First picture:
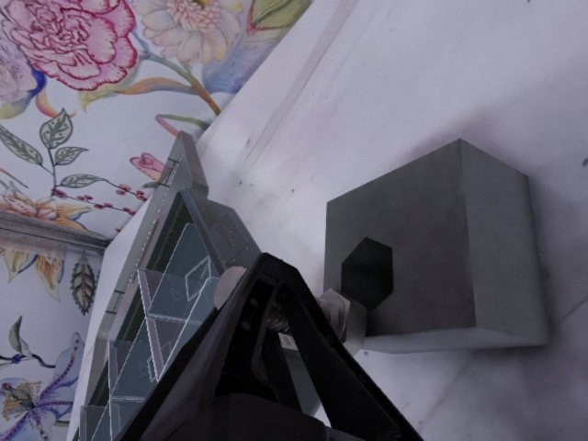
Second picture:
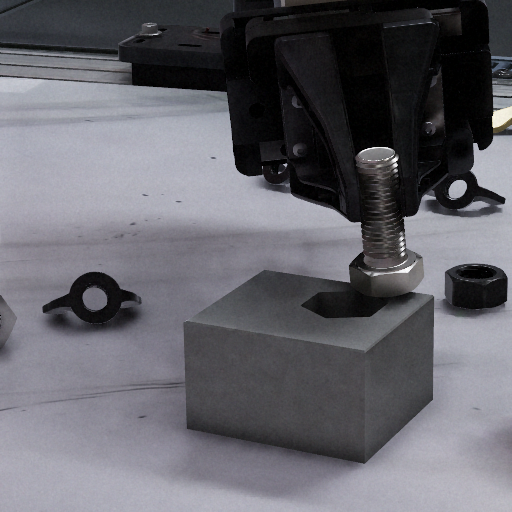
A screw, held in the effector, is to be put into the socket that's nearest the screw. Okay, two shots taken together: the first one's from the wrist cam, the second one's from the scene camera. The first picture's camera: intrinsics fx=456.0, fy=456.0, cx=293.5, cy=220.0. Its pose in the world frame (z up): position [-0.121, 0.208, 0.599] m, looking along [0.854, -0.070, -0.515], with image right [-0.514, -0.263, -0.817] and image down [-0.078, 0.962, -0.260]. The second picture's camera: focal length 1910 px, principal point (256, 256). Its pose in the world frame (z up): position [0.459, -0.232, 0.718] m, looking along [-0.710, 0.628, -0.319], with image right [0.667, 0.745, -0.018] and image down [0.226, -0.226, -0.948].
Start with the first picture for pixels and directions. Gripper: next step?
Tilt the screw's rear end 7.4° toward the bottom of the picture, pivoting on its leading end. Shift the screw 20.7 mm toward the top of the picture and 2.7 mm to the near side. Then slide it straight in.
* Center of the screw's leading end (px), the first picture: (343, 330)
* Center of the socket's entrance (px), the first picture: (365, 276)
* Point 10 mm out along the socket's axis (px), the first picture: (344, 270)
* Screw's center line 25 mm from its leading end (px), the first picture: (289, 311)
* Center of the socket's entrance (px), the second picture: (344, 304)
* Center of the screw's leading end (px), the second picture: (387, 284)
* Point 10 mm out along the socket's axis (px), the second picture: (344, 277)
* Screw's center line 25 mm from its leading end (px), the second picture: (382, 220)
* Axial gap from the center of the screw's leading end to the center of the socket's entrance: 2.6 mm
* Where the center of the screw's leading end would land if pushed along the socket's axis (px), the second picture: (387, 290)
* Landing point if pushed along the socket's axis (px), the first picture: (349, 331)
